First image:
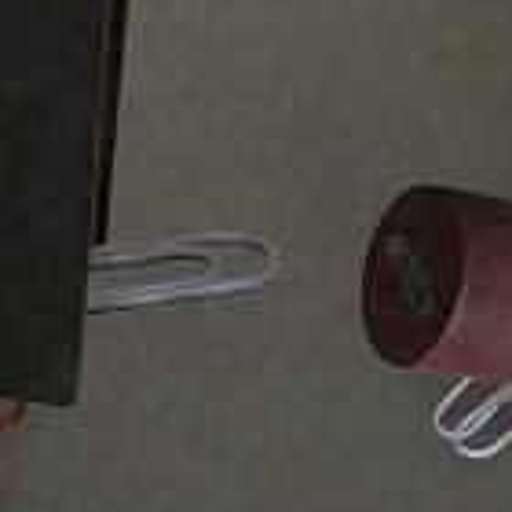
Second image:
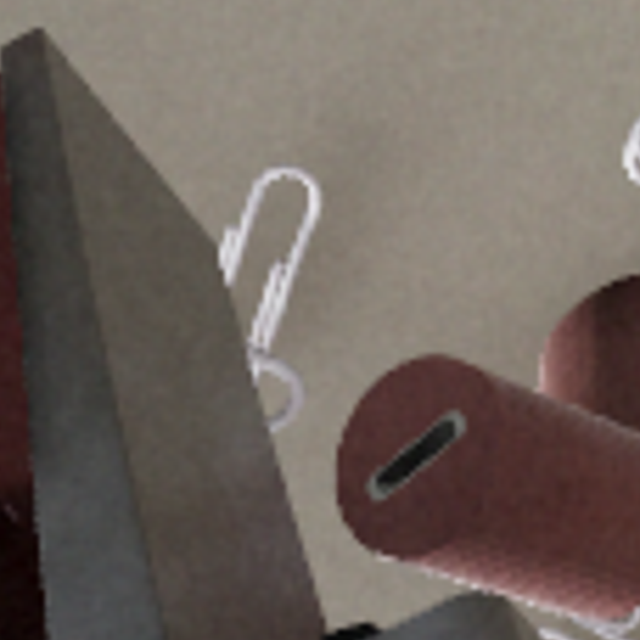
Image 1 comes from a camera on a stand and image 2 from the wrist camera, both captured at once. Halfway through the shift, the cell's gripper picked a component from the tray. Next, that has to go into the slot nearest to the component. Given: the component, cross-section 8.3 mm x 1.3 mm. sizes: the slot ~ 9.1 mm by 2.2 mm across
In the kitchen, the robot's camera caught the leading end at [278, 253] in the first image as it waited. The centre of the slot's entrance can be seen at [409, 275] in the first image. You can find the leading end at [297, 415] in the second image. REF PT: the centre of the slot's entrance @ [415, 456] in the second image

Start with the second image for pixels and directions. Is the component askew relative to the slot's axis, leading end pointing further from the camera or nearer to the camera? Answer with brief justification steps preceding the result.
If it were straight, the component would be seen about 45° from end-on
It's seen about 62° from end-on
Its tail end leans 62 - 45 = 17° further from the camera, so its leading end points nearer to the camera
Answer: nearer
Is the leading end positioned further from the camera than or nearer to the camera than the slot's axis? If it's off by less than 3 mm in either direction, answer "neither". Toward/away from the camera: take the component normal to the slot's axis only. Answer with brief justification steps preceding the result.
The second image: leading end at [297, 415], slot at [415, 456]
The first image: leading end at [278, 253], slot at [409, 275]
Let g be the gap along the axis, d the offset away from the second image's camera, and s the offset downward in the second image
s ≈ 0.3 mm
In the second image it looks 9.7 mm out along the axis: 0.67 g + 0.74 d = 9.7
In the first image it looks 0.1 mm across the axis (down is positive): 1.0 d - 0.06 s = 0.1
Solving: g = 14.3 mm, d = 0.1 mm
Answer: neither
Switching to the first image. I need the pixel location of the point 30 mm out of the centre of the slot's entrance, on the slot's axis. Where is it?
[116, 224]
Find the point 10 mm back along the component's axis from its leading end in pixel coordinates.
[175, 268]
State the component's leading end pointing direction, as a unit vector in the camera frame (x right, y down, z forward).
[0.93, -0.17, 0.32]
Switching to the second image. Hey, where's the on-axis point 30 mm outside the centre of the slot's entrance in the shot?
[157, 357]
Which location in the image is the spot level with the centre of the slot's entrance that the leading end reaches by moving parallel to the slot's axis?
[413, 459]
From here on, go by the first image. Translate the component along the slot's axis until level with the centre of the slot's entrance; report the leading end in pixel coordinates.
[411, 276]
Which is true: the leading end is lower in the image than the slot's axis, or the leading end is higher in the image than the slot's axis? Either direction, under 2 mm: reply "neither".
neither
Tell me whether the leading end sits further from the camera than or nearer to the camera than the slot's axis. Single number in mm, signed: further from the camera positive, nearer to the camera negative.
-0.3
